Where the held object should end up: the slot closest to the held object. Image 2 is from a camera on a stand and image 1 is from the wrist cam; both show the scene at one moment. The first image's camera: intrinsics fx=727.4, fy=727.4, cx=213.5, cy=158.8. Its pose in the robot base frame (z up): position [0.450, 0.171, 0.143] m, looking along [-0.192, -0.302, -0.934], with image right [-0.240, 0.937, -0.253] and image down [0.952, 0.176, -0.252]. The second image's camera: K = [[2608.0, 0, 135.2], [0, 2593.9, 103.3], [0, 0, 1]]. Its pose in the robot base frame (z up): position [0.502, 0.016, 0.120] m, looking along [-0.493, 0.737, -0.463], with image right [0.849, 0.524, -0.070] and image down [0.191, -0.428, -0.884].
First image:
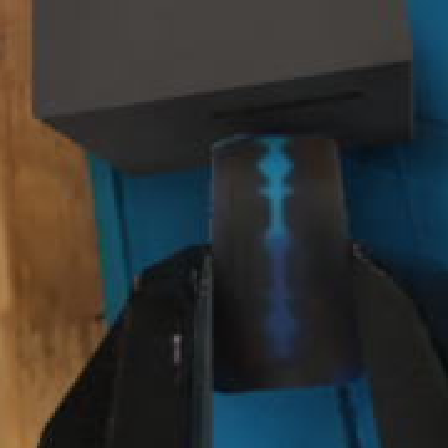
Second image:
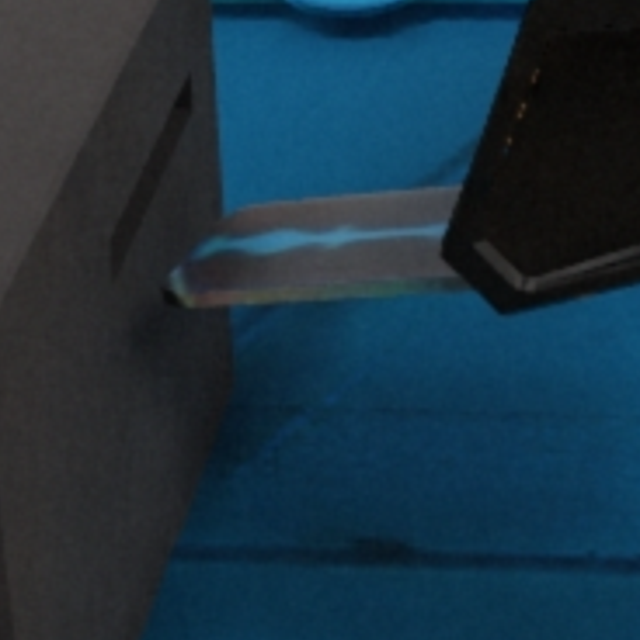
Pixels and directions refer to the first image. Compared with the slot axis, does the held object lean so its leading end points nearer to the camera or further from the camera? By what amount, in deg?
Further, 9°
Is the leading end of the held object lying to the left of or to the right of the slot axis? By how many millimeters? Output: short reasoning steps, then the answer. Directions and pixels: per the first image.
Leading end at [274, 134], slot at [285, 105]
Gap along the axis ≈ 3.1 mm
Pushed straight in, it lands at [272, 116]
Its miss has a component of 13.4 px to the left
Scale that way ≈ 6.16 px/mm
Offset = 13.4 / 6.16 = 2.2 mm
So: Left, 2.2 mm
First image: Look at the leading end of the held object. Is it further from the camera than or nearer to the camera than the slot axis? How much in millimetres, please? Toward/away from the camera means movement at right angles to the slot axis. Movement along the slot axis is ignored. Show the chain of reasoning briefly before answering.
The first image: leading end at [274, 134], slot at [285, 105]
The second image: leading end at [192, 254], slot at [153, 171]
Let g be the gap along the axis, d the offset away from the first image's camera, and s the offset to the right in the first image
s ≈ -2.2 mm
In the first image it looks 4.6 mm out along the axis: 0.94 g + 0.34 d = 4.6
In the second image it looks 5.4 mm across the axis (down is positive): 0.93 d - 0.37 s = 5.4
Solving: g = 3.1 mm, d = 4.9 mm
So: Further, 4.9 mm
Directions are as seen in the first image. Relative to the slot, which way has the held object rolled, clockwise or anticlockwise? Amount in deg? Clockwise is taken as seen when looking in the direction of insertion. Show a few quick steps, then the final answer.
Across its leading end, its midline runs from [215, 135] to [333, 134]
Matched to the slot, that would run from [217, 141] to [333, 127]
So it's rolled about 14° clockwise
So: Clockwise, 14°
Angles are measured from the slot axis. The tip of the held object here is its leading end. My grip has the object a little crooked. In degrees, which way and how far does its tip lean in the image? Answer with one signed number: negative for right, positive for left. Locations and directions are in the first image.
-3°
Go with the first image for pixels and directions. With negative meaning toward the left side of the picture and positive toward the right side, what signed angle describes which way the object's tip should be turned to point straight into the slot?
-3°
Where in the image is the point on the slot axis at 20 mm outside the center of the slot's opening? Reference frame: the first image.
[297, 229]
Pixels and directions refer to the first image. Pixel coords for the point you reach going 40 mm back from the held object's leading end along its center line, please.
[283, 385]
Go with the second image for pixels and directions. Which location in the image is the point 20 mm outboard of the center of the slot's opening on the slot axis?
[448, 188]
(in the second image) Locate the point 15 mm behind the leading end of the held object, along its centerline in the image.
[409, 238]
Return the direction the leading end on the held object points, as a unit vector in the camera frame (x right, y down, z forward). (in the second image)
[-0.94, 0.09, 0.33]
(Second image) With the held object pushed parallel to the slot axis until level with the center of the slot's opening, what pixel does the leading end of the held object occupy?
[148, 251]
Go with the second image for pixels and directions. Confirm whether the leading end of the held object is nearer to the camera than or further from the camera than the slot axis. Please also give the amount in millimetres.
Nearer, 0.1 mm
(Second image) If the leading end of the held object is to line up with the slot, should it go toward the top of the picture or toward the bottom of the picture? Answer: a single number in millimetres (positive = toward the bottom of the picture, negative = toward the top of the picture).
-5.4
